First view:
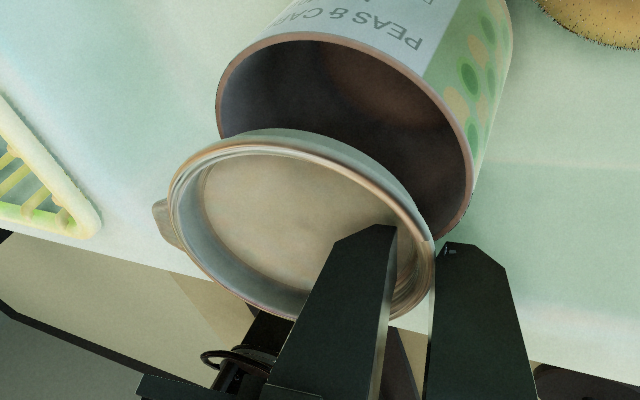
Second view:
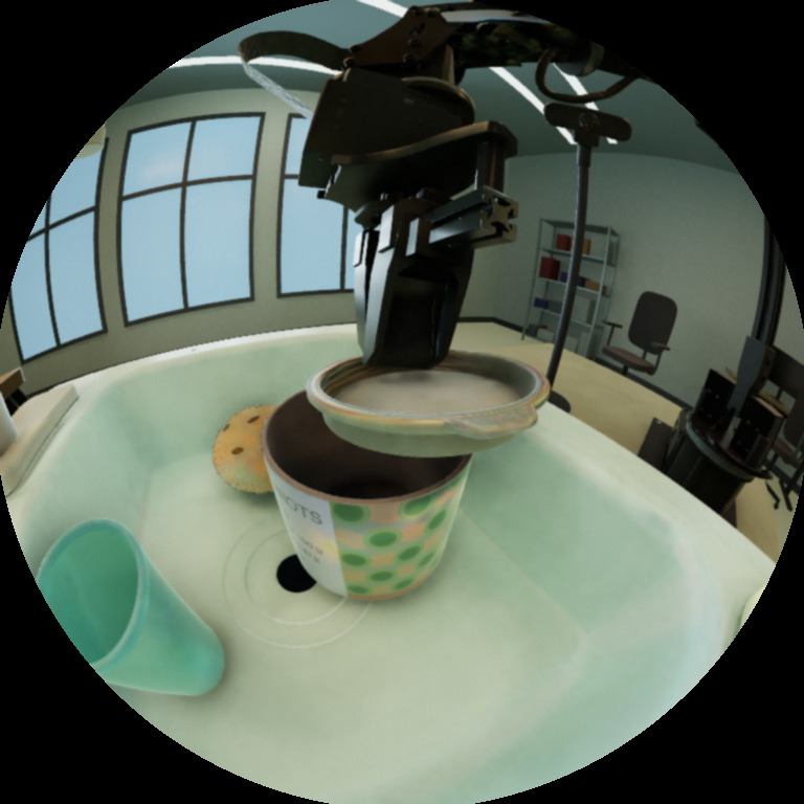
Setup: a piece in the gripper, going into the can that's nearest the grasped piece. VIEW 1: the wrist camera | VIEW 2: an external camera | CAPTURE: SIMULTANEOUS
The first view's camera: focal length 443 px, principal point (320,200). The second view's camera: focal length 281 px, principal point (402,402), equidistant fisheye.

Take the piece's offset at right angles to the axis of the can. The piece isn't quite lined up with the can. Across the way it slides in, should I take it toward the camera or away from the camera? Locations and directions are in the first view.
toward
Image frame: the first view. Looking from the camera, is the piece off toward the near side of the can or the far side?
Far side
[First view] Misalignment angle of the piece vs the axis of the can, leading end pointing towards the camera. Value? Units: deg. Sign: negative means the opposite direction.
-7
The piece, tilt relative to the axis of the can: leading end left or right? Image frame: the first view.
Left
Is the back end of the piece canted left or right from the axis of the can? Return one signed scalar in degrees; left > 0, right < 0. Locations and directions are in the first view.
-7
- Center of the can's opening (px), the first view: (333,163)
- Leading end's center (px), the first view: (305,224)
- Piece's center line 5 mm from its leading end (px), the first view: (299,239)
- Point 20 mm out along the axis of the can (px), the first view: (295,225)
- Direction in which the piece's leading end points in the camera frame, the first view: [0.26, -0.68, 0.69]
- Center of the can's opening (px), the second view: (368,421)
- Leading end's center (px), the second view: (428,401)
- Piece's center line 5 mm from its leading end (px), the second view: (428,384)
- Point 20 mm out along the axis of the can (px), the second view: (369,356)
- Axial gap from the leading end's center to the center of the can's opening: 7.7 mm
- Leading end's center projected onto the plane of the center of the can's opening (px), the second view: (425,424)
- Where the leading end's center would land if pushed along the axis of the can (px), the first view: (317,203)
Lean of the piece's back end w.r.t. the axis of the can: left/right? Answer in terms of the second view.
Left
